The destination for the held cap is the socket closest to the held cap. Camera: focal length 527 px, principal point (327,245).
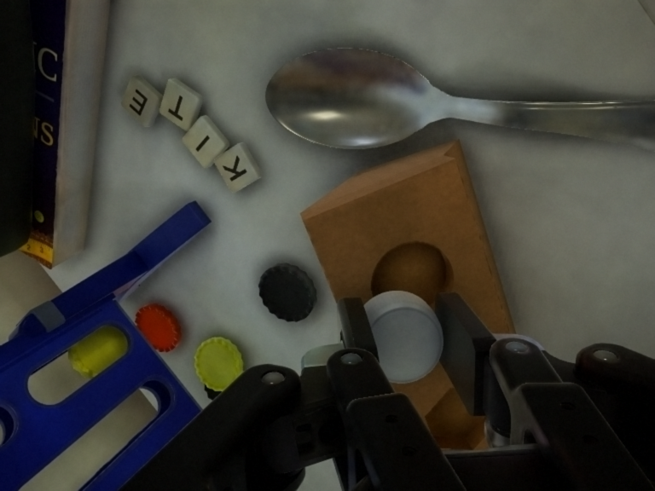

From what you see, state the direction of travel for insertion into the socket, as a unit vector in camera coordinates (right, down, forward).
[-0.12, -0.25, 0.96]
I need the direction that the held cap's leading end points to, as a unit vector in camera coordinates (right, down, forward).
[-0.07, -0.16, 0.98]
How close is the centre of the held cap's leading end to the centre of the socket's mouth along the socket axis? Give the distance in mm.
15.6 mm
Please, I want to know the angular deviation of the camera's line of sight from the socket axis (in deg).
24 degrees
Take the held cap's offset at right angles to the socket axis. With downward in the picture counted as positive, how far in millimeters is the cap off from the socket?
+11.5 mm
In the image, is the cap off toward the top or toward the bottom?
Bottom
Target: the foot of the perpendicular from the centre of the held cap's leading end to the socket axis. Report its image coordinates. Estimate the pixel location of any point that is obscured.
(426,297)
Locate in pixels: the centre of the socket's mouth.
(412,282)
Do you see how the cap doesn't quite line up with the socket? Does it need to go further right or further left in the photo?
It needs to go further right.
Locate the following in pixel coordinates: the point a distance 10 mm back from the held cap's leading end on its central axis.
(401,342)
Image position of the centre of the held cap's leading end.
(395,331)
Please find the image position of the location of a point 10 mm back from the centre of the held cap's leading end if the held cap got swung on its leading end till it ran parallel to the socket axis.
(402,344)
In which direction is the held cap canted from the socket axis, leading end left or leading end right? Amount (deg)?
right, 3 degrees
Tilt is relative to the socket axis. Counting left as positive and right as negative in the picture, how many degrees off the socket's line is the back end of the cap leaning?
3°
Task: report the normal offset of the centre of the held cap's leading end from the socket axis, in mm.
15.2 mm
